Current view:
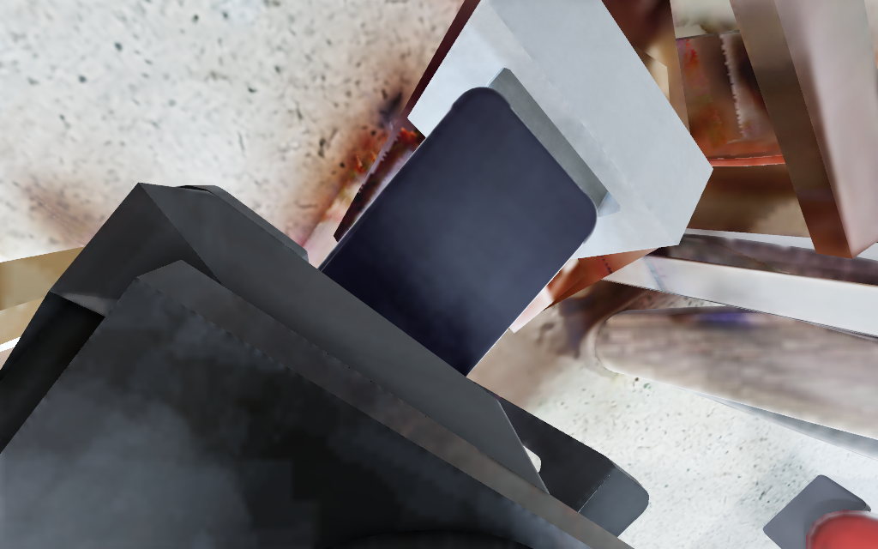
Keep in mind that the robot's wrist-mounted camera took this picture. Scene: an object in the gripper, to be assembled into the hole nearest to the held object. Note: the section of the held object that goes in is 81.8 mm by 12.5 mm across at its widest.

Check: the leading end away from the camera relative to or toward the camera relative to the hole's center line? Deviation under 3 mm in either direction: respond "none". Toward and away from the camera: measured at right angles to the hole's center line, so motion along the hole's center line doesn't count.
Toward
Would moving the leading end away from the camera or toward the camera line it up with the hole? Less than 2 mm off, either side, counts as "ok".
Away
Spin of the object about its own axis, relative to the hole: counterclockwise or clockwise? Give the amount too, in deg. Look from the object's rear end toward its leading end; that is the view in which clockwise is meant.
Clockwise, 1 deg
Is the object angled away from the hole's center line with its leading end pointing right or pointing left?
Right
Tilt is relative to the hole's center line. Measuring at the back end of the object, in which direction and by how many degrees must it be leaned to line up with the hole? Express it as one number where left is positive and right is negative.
-6°
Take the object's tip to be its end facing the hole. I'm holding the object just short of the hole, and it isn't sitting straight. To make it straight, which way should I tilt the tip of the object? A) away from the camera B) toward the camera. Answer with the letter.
A
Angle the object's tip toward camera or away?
away
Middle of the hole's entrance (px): [555, 151]
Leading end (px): [545, 151]
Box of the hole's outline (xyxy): [482, 63, 624, 218]
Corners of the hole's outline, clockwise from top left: [504, 63], [624, 210], [593, 218], [482, 88]
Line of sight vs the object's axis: 66 deg
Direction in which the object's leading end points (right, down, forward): [0.65, -0.76, -0.04]
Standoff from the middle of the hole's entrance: 14.9 mm
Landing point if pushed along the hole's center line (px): [561, 129]
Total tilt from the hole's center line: 20 deg
